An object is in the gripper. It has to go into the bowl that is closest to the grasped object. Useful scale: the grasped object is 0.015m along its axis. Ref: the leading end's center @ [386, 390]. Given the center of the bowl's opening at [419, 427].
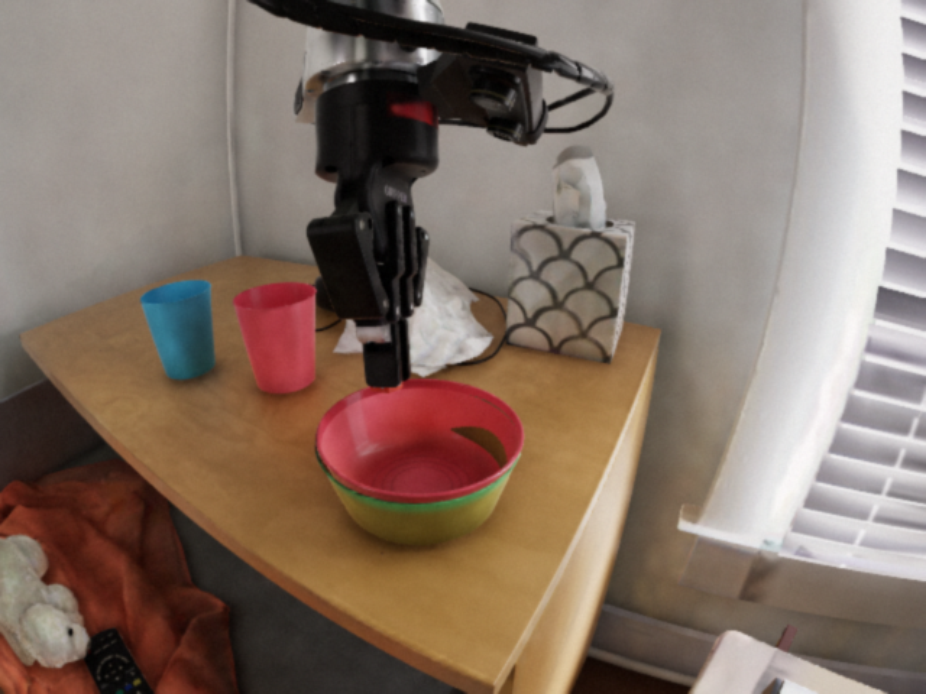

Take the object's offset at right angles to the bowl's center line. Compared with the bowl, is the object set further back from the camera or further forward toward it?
Further back

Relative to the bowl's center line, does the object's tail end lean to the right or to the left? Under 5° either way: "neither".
neither

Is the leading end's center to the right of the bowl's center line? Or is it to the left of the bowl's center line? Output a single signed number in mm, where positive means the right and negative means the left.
-18.4

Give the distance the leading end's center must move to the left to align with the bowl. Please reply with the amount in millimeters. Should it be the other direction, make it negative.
-18.4

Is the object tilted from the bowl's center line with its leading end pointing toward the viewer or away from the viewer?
toward
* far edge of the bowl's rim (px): [414, 380]
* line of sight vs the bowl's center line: 56°
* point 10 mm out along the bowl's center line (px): [419, 413]
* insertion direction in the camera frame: [-0.01, 0.91, 0.41]
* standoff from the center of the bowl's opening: 11.1 mm
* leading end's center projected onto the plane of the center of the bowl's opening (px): [387, 405]
